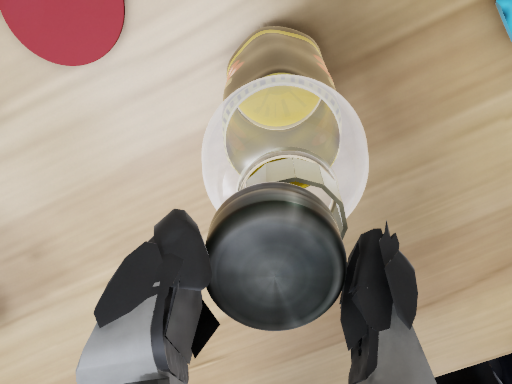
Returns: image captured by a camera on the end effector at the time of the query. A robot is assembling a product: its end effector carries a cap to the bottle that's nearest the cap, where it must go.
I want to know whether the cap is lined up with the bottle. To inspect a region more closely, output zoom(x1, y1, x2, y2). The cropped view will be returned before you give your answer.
zoom(140, 104, 420, 384)
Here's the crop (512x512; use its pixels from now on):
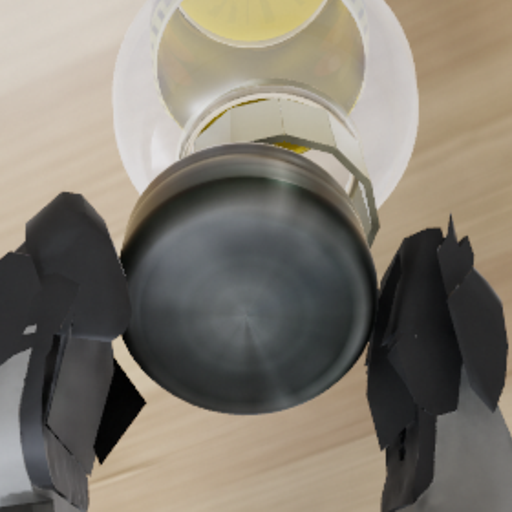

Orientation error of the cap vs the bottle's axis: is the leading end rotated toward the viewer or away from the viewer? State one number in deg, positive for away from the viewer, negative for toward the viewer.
+6.0

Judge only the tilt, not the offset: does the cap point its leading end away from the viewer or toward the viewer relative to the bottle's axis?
Away

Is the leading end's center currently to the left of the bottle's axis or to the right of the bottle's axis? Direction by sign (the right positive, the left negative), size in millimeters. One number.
-6.4

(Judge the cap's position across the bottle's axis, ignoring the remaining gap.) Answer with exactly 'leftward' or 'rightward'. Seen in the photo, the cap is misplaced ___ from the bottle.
leftward

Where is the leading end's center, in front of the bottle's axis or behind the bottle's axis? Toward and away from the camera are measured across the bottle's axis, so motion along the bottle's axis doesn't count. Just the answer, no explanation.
Behind

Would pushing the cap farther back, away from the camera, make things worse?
Yes

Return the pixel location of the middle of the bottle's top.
x=278, y=224

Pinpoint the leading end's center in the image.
x=243, y=253

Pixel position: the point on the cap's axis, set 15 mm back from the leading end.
x=245, y=298

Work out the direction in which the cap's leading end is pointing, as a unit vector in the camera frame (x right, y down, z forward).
[0.02, -0.36, 0.93]

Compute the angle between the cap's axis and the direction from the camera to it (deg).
27.6°

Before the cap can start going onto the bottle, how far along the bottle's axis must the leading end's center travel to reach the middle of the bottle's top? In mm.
6.0 mm

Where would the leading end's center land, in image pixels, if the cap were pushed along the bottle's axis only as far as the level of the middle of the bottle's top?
x=243, y=235
